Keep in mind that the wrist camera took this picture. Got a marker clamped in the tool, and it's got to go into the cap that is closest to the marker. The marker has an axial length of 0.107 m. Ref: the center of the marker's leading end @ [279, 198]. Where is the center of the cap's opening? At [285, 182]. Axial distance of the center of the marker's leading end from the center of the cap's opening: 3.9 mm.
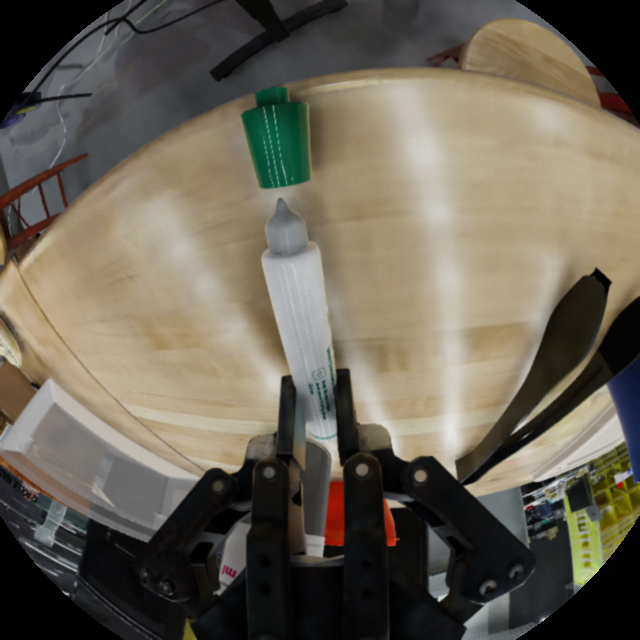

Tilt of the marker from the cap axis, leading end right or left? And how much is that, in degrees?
0 deg

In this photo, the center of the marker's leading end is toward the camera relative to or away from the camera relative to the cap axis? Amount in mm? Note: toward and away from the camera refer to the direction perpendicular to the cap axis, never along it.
toward, 2.0 mm

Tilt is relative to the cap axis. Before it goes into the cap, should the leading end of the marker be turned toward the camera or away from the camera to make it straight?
toward

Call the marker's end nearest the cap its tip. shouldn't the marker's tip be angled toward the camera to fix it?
yes

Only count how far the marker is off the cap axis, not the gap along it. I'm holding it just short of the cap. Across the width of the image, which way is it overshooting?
To the left.

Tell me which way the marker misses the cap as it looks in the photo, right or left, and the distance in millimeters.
Left, 2.1 millimeters
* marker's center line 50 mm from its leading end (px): [307, 341]
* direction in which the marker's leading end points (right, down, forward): [-0.13, -0.83, -0.54]
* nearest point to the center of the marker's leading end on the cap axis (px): [287, 195]
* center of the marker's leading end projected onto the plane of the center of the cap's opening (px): [277, 184]
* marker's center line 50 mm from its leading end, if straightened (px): [304, 331]
